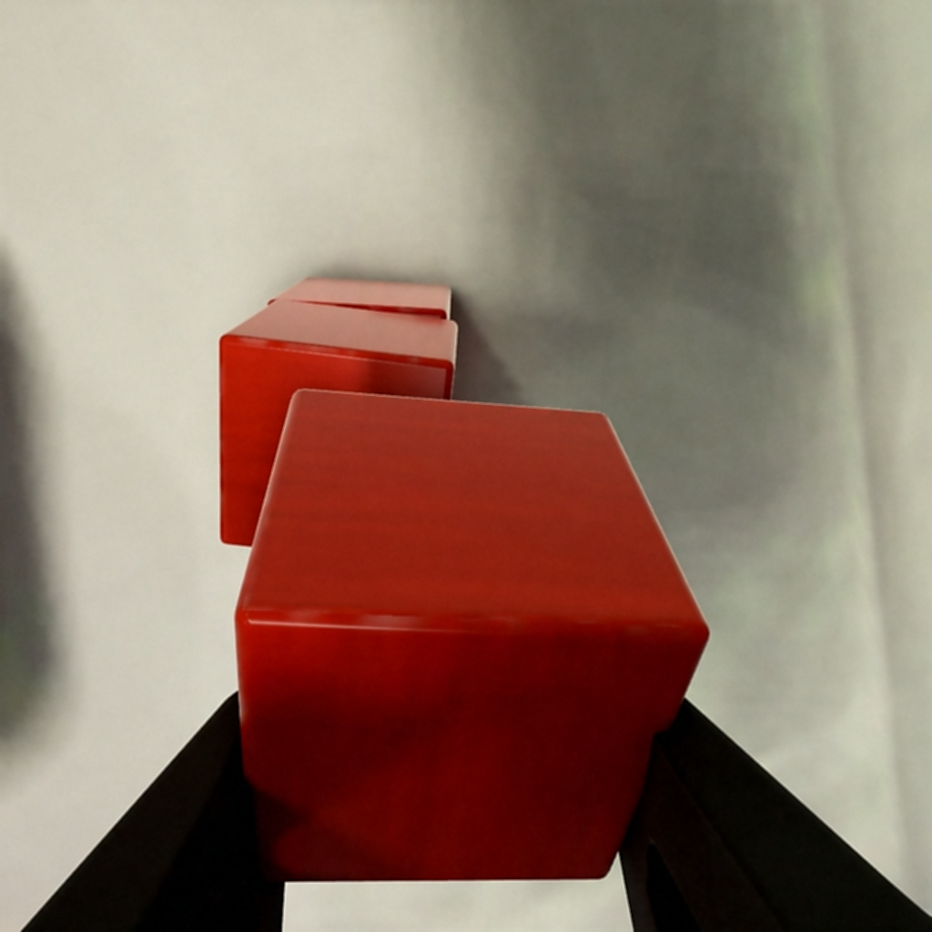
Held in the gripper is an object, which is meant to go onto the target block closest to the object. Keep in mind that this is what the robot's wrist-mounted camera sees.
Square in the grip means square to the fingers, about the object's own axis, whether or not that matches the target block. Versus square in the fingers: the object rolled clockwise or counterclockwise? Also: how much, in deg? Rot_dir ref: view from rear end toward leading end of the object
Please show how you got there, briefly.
Across its leading end, its midline runs from (292, 515) to (577, 531)
Square in the fingers, that would run from (294, 534) to (580, 512)
So it's rolled about 9° clockwise
Answer: 9° clockwise
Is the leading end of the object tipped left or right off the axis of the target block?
left
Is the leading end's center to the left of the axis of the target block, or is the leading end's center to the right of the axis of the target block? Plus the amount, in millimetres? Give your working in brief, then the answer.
Leading end at (438, 523), target block at (330, 459)
Gap along the axis ≈ 22.8 mm
Pushed straight on, it lands at (444, 451)
Its miss has a component of 107.2 px right
Scale that way ≈ 7.2 px/mm
Offset = 107.2 / 7.2 = 14.9 mm
Answer: 14.9 mm right
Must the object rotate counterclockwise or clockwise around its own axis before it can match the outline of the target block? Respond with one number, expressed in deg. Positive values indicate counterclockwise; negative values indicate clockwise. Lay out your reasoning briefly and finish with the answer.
Across its leading end, its midline runs from (292, 515) to (577, 531)
Matched to the target block, that would run from (292, 515) to (577, 531)
So it's rolled about 0°
Answer: 0
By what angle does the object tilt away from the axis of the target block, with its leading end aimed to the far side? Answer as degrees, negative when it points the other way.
-10
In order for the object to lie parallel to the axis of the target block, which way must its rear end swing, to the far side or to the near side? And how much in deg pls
10° to the near side
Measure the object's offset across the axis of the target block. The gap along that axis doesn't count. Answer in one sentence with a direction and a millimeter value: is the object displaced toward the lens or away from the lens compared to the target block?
It is displaced 5.8 mm toward the lens.
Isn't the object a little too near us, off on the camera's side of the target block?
Yes
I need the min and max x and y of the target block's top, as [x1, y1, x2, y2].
[215, 333, 456, 569]
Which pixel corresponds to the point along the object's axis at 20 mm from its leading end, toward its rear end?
(448, 662)
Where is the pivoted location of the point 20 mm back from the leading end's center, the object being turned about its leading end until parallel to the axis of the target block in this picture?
(429, 627)
